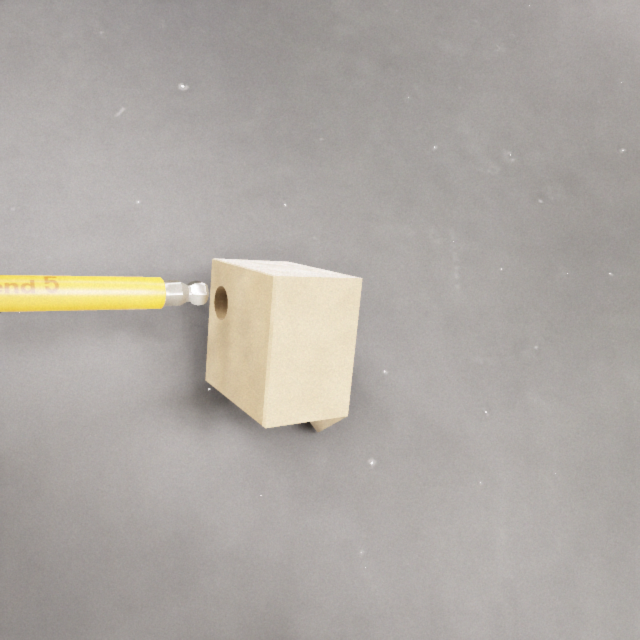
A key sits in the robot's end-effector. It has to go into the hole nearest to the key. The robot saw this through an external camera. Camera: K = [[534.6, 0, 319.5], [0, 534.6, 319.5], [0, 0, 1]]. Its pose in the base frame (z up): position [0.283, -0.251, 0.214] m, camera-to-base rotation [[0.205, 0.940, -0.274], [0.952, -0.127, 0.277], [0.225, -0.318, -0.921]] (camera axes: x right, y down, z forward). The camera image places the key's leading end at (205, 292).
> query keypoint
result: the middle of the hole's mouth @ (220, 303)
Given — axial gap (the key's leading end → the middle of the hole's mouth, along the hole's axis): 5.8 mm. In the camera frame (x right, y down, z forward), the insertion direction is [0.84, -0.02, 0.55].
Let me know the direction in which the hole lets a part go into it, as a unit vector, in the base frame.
[0.00, 0.95, -0.31]
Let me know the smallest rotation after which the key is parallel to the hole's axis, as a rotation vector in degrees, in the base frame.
[1, 0, -1]
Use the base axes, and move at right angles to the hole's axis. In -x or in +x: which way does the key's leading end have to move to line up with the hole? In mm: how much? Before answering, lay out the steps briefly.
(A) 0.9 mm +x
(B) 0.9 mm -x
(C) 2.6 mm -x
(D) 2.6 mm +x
Move down in the image ≈ 2.6 mm, along [0.93, -0.12, -0.36]
Move away from the camera ≈ 4.0 mm, along [-0.37, -0.28, -0.88]
x: 2.6 × 0.93 + 4.0 × -0.37 = 0.9 mm
Final answer: A
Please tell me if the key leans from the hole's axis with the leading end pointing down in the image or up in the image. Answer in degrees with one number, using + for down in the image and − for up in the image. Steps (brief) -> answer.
Leading end at (205, 292)
30 mm back along its center line: (79, 293)
If it were straight, that would be at (78, 292)
The difference has a component of 1.2 px down in the image
At about 4.46 px/mm, that's 1.2 / 4.46 = 0.3 mm
Its tail end leans asin(0.3 / 30) = 1° that way, so its leading end points up in the image
Final answer: -1
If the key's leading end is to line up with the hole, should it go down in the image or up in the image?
down
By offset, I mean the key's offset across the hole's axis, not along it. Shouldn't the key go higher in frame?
No
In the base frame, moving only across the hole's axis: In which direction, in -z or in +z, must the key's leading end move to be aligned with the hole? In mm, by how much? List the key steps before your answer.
Move down in the image ≈ 2.6 mm, along [0.93, -0.12, -0.36]
Move away from the camera ≈ 4.0 mm, along [-0.37, -0.28, -0.88]
z: 2.6 × -0.36 + 4.0 × -0.88 = -4.5 mm
Final answer: -z, 4.5 mm
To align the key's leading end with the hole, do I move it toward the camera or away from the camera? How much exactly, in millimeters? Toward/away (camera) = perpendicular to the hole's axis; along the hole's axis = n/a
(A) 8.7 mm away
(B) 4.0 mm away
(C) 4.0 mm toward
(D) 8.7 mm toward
B
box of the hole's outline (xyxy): [214, 285, 227, 320]
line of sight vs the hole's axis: 67 deg
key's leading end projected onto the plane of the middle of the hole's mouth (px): (226, 293)
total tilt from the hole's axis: 1 deg
